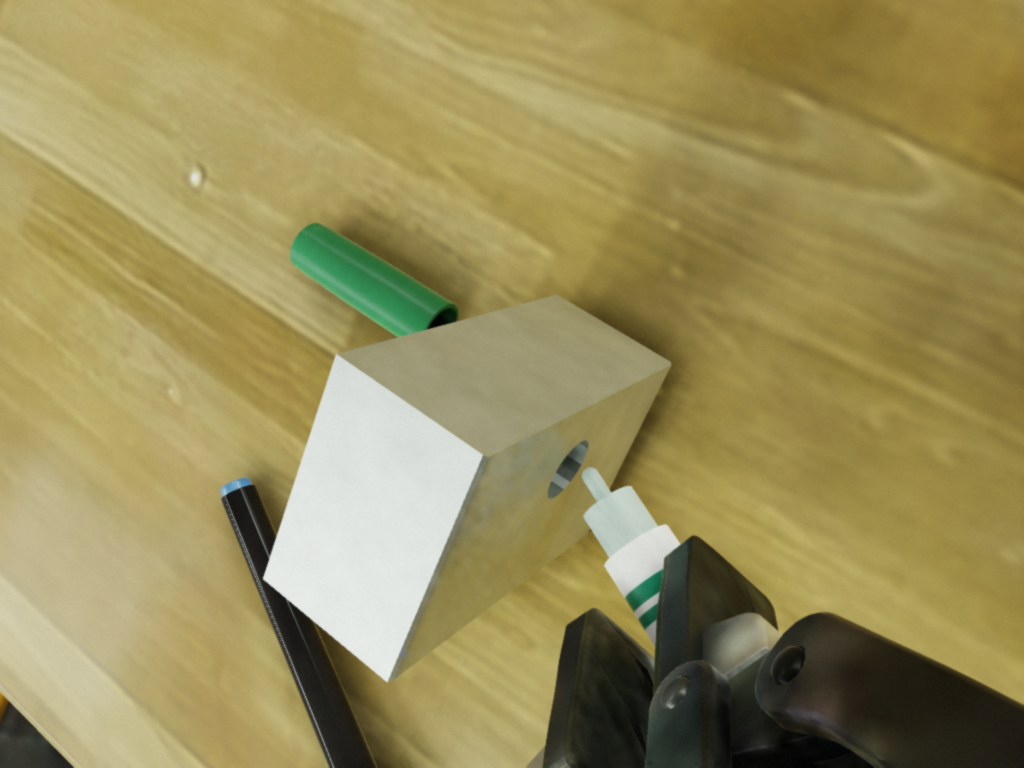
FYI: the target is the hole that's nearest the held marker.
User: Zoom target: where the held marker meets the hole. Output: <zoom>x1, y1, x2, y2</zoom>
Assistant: <zoom>510, 360, 760, 610</zoom>
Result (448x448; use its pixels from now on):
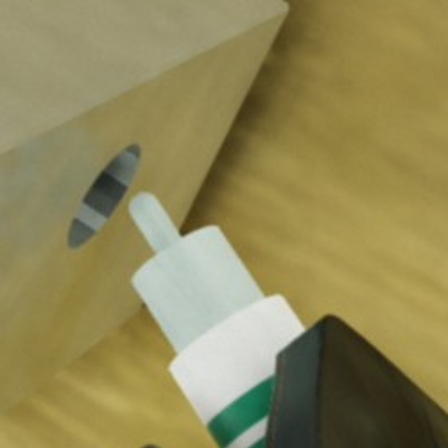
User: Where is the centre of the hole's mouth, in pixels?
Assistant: (104, 196)
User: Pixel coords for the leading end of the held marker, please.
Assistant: (135, 194)
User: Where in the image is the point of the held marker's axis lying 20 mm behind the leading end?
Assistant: (237, 351)
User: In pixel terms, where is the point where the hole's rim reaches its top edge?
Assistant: (138, 144)
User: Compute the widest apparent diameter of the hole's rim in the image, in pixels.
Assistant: 123 px
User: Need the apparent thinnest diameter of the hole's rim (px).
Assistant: 32 px
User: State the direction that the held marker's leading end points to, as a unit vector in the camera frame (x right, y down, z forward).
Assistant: [-0.50, -0.78, 0.36]
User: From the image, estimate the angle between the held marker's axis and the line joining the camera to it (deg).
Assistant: 76°
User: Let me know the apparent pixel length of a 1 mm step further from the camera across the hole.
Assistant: 2.4
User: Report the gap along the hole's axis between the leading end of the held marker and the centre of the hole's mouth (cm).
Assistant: 0.3 cm
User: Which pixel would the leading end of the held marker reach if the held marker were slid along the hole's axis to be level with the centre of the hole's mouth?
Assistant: (114, 181)
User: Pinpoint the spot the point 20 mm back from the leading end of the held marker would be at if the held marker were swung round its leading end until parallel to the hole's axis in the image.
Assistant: (291, 297)
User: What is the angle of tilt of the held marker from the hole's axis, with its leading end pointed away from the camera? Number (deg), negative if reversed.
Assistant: 1
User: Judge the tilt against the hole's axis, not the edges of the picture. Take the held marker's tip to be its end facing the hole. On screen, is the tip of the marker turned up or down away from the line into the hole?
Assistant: up
